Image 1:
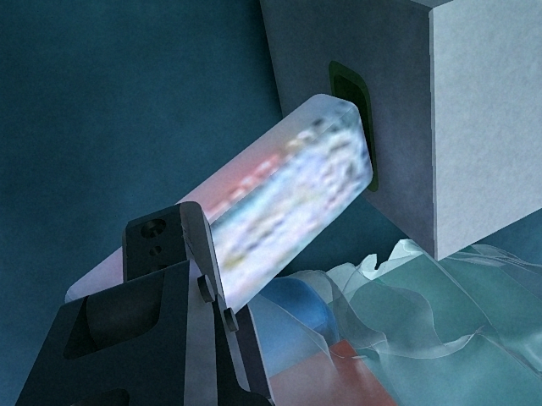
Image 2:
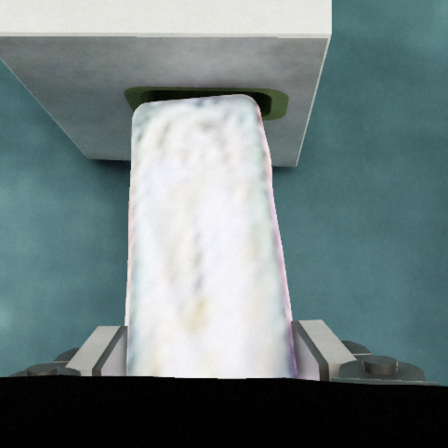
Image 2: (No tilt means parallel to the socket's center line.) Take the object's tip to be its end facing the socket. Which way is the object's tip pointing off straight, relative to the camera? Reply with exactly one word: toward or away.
away
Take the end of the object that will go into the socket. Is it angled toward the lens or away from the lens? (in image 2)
Away from the lens
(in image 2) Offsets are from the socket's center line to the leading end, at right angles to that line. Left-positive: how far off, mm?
3 mm
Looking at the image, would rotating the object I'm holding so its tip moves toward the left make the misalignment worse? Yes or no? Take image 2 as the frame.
Yes
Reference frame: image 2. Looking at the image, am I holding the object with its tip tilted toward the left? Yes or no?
Yes
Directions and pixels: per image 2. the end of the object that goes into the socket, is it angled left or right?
left
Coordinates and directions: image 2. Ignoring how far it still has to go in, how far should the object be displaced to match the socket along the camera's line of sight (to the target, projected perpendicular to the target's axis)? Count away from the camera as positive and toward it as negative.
+5 mm
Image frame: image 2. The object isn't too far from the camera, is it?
No, it isn't.
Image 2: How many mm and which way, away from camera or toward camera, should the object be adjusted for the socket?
5 mm away from the camera.
